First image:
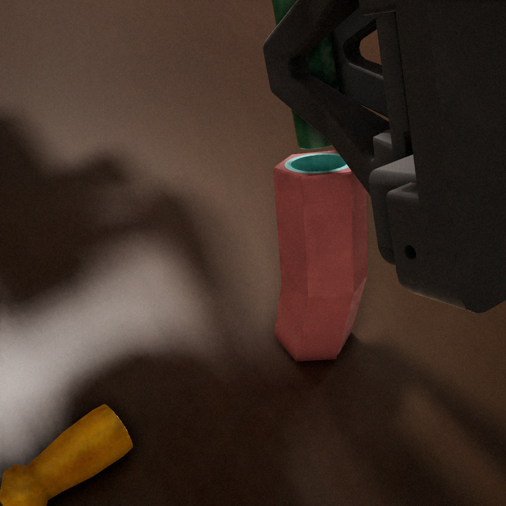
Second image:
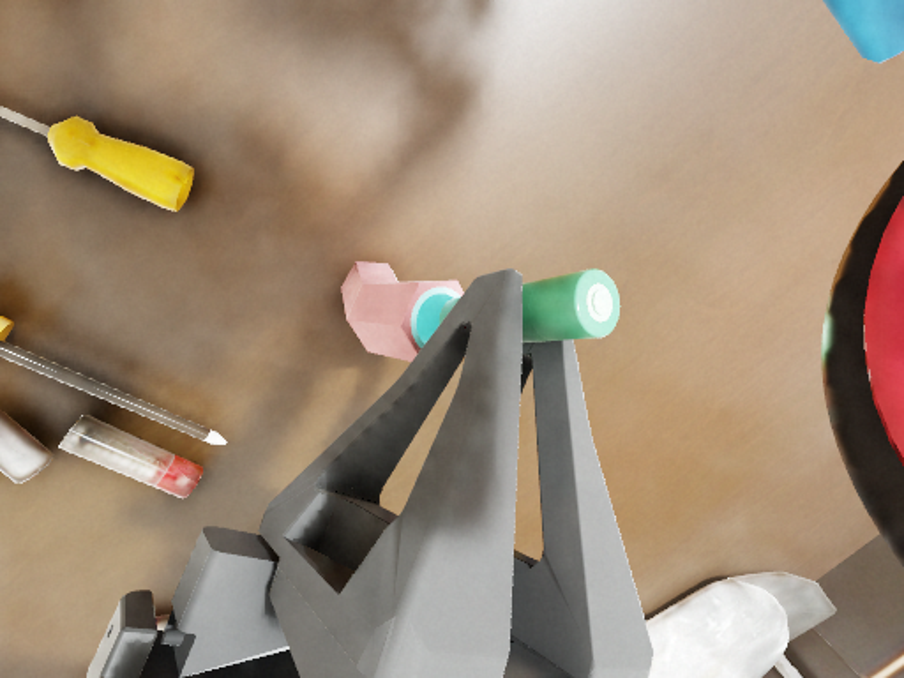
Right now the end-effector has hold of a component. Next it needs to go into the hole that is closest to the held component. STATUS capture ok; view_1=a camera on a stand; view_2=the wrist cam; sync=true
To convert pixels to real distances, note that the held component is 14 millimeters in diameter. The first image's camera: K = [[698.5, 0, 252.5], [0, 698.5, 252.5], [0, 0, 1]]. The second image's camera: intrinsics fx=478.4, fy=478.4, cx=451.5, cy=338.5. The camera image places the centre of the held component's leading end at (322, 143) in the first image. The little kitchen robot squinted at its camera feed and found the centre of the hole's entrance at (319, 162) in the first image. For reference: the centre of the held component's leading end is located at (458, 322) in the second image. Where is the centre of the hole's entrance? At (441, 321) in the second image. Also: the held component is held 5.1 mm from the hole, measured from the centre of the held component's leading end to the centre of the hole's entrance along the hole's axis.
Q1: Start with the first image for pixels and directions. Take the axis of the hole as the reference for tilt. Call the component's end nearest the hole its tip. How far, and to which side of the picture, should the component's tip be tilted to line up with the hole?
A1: 7.0° to the left
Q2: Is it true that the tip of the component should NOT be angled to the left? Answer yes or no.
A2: no
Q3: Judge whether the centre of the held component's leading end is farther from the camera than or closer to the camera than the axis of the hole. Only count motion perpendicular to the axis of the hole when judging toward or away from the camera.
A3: farther
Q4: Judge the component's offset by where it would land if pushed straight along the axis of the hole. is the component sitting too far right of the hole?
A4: yes
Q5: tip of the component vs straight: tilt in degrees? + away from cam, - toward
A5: -3.2°
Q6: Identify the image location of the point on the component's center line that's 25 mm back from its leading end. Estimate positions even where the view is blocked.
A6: (307, 55)
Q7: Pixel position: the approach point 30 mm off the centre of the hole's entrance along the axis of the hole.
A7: (314, 56)
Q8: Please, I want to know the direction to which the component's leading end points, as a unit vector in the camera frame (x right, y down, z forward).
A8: [0.20, 0.92, 0.33]
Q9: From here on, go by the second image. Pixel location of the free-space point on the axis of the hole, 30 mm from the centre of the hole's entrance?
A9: (510, 328)
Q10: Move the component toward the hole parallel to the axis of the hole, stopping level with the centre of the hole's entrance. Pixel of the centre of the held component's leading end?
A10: (448, 321)
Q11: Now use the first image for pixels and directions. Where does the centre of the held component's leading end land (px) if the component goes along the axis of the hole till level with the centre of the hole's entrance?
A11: (323, 160)
